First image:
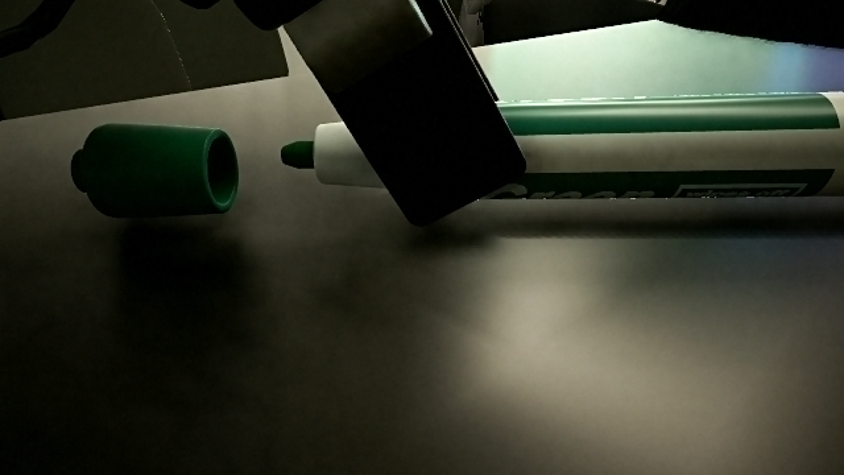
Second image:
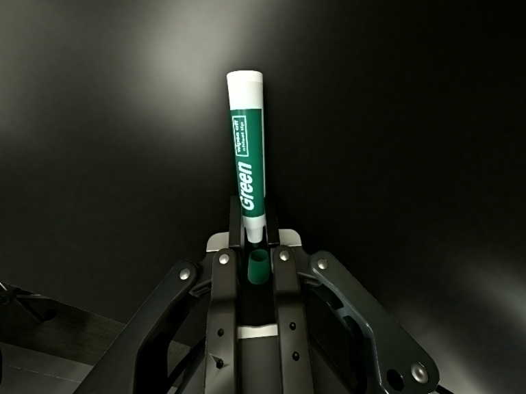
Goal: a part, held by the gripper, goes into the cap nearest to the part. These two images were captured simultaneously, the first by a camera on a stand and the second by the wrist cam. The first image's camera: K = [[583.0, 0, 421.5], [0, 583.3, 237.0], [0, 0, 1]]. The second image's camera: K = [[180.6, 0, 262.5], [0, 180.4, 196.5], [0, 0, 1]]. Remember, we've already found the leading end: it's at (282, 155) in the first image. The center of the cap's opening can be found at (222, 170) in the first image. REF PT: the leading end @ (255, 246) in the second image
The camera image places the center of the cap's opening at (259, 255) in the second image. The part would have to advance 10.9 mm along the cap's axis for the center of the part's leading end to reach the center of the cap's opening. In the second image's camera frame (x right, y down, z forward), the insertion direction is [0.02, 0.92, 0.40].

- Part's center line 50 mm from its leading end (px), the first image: (552, 150)
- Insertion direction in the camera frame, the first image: [-1.00, 0.00, 0.07]
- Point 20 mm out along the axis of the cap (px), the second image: (258, 234)
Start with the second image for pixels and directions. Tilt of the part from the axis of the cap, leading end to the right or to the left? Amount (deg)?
Right, 1 deg
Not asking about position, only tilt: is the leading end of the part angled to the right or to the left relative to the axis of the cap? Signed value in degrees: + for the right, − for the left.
1
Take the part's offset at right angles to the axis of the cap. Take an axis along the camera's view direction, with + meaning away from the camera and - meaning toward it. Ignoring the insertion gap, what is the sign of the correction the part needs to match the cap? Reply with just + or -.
+
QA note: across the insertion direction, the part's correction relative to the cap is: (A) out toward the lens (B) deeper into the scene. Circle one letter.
B
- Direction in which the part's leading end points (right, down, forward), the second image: [0.04, 0.91, 0.40]
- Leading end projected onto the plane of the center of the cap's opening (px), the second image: (256, 257)
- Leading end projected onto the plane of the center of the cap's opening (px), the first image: (226, 155)
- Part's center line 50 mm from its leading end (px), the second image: (251, 185)
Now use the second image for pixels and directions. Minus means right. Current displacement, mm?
2.6 mm
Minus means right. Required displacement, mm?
-2.6 mm
